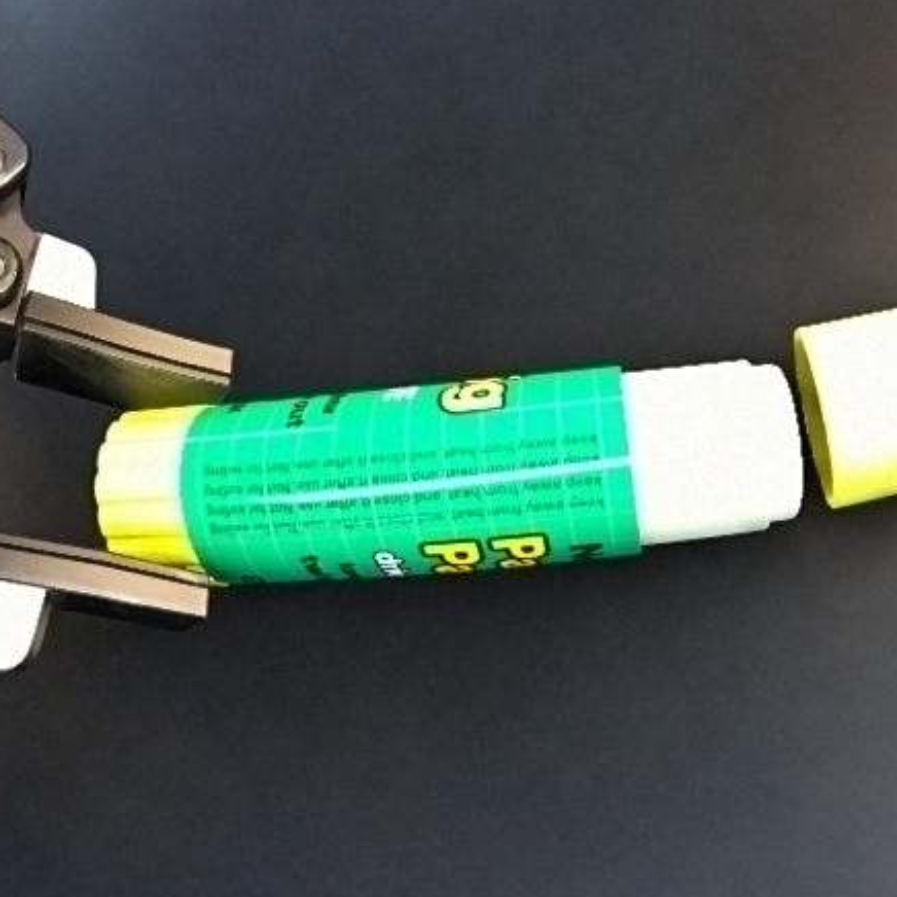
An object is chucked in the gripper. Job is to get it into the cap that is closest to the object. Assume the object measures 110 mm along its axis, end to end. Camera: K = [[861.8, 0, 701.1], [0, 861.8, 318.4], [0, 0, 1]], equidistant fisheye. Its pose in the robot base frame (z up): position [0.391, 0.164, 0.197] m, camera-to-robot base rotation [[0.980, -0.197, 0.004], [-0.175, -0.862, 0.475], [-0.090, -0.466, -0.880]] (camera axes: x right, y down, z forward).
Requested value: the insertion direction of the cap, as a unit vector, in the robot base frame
[1.00, 0.00, 0.00]
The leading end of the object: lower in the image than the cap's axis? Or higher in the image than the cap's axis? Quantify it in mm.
3 mm lower
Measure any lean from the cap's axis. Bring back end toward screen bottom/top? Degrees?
Toward screen bottom, 4.5°
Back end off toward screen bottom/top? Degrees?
Toward screen top, 4.5°
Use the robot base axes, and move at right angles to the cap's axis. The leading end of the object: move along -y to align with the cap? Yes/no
no
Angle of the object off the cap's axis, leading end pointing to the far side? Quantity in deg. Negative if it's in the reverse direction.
+7.3
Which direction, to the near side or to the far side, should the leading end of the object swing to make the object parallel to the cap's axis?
near side
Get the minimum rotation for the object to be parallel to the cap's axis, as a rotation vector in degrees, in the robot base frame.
[0, -8, 2]
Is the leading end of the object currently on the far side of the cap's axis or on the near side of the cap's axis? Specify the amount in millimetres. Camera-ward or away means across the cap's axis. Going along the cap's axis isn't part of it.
Hard to tell from this view: somewhere between 9 mm to the near side and 4 mm to the far side. I'd look again from closer, or from another side.
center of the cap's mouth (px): (813, 419)
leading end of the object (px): (784, 441)
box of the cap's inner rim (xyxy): [795, 337, 833, 501]
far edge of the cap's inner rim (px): (805, 421)
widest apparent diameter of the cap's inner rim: 168 px
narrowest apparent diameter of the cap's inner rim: 18 px
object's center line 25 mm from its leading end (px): (627, 460)
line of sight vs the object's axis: 78.8°
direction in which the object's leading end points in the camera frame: [0.99, -0.10, 0.12]
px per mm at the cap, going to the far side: 0.6
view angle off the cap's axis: 83.9°
